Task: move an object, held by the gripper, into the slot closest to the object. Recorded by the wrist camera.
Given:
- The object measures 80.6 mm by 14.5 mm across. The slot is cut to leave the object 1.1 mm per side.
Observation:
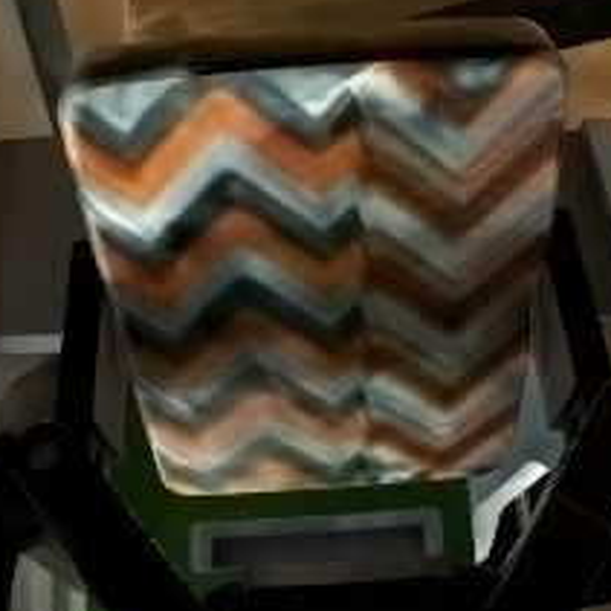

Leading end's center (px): (335, 465)
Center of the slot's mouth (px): (316, 541)
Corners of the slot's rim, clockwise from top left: (200, 524), (430, 509), (434, 555), (201, 570)
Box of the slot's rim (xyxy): [200, 509, 434, 570]
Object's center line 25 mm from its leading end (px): (332, 394)
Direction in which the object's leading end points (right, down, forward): [0.08, 0.73, 0.68]
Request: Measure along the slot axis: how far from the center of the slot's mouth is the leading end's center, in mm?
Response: Hard to tell when looking along the axis: about 83 to 114 mm. A look from the side would help.
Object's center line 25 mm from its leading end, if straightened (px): (334, 433)
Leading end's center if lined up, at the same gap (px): (300, 465)
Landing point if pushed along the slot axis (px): (339, 541)
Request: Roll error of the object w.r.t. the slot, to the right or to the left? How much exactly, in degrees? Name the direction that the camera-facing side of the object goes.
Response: 0 degrees
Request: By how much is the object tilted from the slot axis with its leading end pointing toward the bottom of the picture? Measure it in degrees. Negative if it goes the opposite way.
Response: +22
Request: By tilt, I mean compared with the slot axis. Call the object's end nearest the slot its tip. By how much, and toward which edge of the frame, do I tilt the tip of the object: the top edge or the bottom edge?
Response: 22° toward the top edge
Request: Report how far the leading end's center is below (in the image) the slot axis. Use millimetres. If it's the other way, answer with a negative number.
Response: 0
